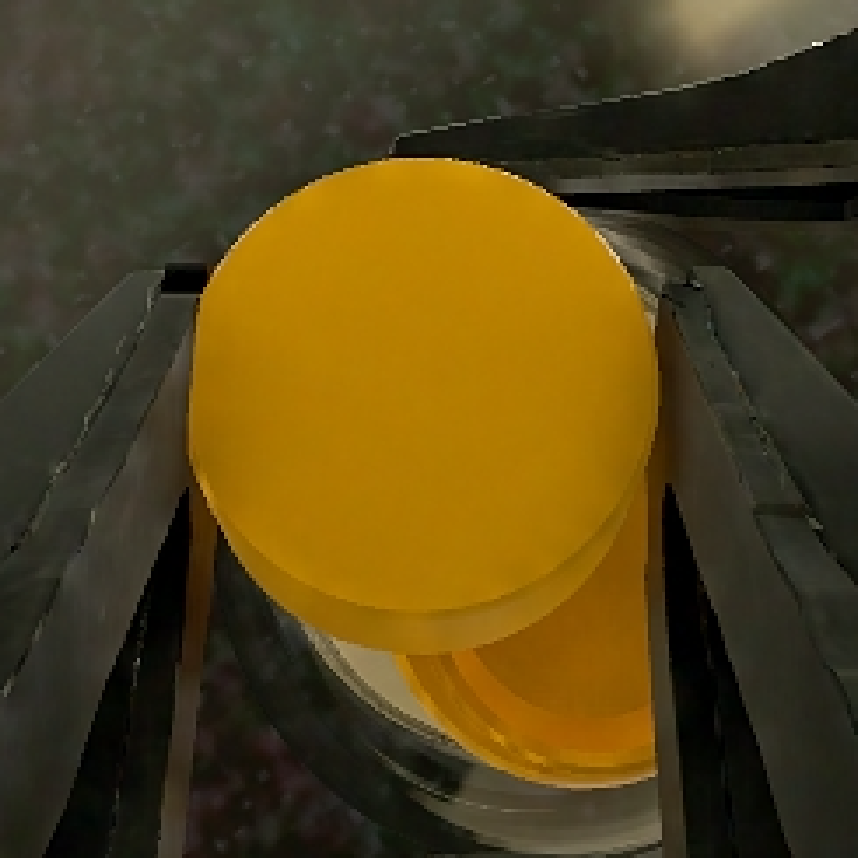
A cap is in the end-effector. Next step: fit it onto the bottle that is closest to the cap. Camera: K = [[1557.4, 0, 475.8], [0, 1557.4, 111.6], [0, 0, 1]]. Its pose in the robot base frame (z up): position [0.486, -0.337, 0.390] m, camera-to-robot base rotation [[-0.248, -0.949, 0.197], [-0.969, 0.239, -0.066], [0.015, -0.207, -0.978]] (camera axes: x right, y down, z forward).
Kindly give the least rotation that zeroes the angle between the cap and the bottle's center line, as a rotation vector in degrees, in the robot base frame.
[-4, -14, 0]
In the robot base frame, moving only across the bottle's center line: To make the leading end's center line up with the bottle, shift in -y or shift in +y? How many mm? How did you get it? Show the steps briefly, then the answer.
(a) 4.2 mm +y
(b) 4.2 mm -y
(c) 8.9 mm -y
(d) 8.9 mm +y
Move right ≈ 11.9 mm, along [-0.25, -0.97, 0.00]
Move down in the image ≈ 10.5 mm, along [-0.97, 0.25, 0.00]
y: 11.9 × -0.97 + 10.5 × 0.25 = -8.9 mm
Answer: c
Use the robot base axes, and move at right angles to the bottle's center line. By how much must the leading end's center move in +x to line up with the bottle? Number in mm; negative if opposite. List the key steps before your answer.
Move right ≈ 11.9 mm, along [-0.25, -0.97, 0.00]
Move down in the image ≈ 10.5 mm, along [-0.97, 0.25, 0.00]
x: 11.9 × -0.25 + 10.5 × -0.97 = -13.2 mm
Answer: -13.2
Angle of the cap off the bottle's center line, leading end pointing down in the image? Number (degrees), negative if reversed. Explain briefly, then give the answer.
Leading end at x=422, y=425
10 mm back along its center line: x=420, y=381
If it were straight, that would be at x=419, y=424
The difference has a component of 42.6 px up in the image
At about 16.83 px/mm, that's 42.6 / 16.83 = 2.5 mm
Its back end leans asin(2.5 / 10) = 14° that way, so its leading end points down in the image
Answer: 14
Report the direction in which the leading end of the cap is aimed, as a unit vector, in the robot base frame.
[-0.24, 0.07, -0.97]
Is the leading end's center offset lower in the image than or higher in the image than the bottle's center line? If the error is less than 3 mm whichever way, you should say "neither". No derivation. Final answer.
Higher
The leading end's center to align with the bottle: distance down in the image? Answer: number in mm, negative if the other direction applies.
10.5
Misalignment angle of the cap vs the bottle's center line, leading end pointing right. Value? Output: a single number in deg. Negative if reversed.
0
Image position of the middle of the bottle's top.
x=596, y=583
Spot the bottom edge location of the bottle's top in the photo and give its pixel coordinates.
x=599, y=778
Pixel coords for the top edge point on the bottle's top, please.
x=594, y=396
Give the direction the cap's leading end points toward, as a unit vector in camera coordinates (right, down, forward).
[-0.02, 0.45, 0.89]
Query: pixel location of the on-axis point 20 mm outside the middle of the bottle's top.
x=629, y=614
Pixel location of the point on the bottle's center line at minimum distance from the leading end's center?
x=604, y=590
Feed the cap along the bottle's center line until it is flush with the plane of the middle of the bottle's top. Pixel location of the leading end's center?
x=423, y=426
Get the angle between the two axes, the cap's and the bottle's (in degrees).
15 deg
